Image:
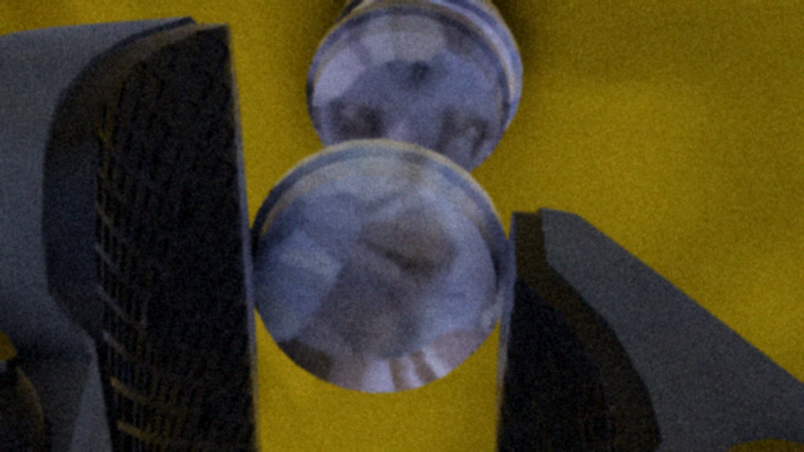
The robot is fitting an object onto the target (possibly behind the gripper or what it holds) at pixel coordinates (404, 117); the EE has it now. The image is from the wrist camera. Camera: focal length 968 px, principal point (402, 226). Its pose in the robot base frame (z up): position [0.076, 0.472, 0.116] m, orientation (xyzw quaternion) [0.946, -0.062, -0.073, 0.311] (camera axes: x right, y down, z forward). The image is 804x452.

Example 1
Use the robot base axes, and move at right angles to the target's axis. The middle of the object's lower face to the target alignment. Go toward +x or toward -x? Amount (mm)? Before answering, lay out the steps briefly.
Move to the right ≈ -0.3 mm, along [0.95, -0.32, 0.00]
Move further from the camera ≈ 0.0 mm, along [-0.32, -0.95, 0.00]
x: -0.3 × 0.95 + 0.0 × -0.32 = -0.3 mm
So: 0.3 mm -x

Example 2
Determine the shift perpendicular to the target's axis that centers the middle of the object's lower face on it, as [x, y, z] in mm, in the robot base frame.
[-0.3, 0.1, 0.0]

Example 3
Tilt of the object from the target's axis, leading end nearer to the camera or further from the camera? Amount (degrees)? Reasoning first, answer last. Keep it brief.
Leading end at (379, 259)
10 mm back along its center line: (370, 307)
If it were straight, that would be at (366, 327)
The difference has a component of 19.0 px nearer to the camera
At about 8.04 px/mm, that's 19.0 / 8.04 = 2.4 mm
Its tail end leans asin(2.4 / 10) = 14° that way, so its leading end points further from the camera
So: 14° further

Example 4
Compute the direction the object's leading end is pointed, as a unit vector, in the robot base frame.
[-0.08, -0.22, -0.97]

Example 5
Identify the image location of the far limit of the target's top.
(389, 193)

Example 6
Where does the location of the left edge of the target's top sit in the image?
(311, 99)

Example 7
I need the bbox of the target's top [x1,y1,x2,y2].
[311, 30, 498, 194]

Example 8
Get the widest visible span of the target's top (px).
188

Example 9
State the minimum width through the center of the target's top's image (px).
162

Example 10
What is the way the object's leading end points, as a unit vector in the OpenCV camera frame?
[0.06, -0.40, 0.92]

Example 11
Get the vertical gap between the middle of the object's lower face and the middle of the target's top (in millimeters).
28.1

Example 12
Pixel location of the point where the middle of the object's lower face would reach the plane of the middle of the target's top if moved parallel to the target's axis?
(406, 117)
